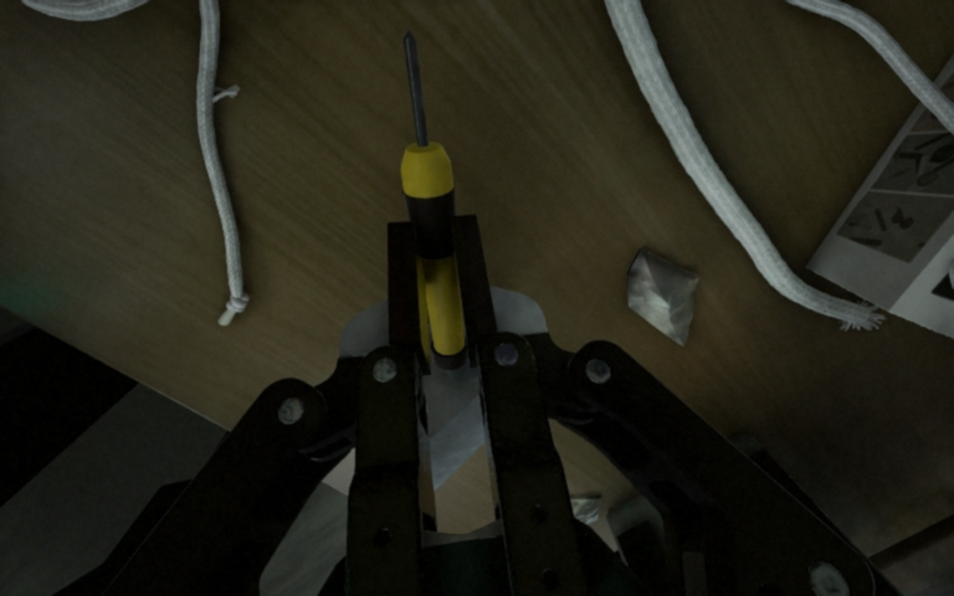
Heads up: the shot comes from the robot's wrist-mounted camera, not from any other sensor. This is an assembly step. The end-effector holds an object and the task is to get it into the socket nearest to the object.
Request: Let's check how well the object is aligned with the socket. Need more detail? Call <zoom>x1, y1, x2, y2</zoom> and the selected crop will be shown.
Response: <zoom>340, 240, 520, 420</zoom>
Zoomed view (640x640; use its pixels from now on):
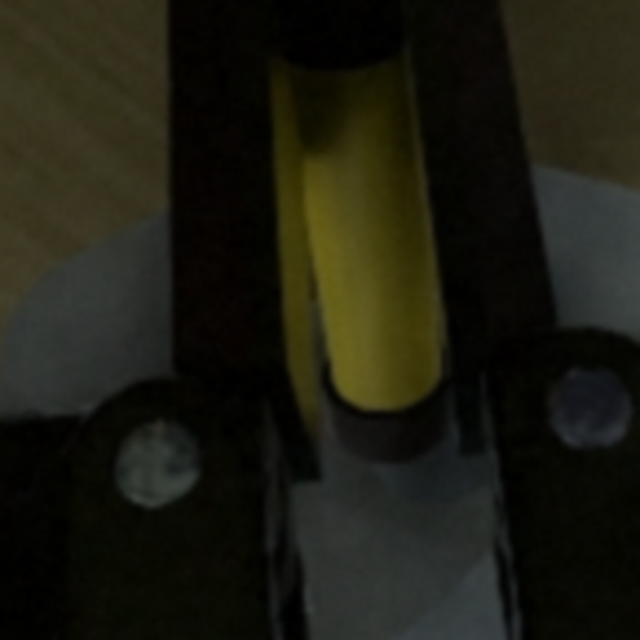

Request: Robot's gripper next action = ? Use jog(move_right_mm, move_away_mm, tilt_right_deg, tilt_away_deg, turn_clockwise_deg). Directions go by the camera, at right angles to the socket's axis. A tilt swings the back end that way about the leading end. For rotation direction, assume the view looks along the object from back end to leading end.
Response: jog(4.0, 1.3, -6, -11, 0)
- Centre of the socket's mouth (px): (437, 442)
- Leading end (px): (395, 430)
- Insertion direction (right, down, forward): [0.10, 0.62, 0.78]
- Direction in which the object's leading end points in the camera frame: [0.05, 0.78, 0.63]

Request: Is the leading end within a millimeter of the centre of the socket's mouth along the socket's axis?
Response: No
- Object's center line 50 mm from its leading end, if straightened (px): (298, 115)
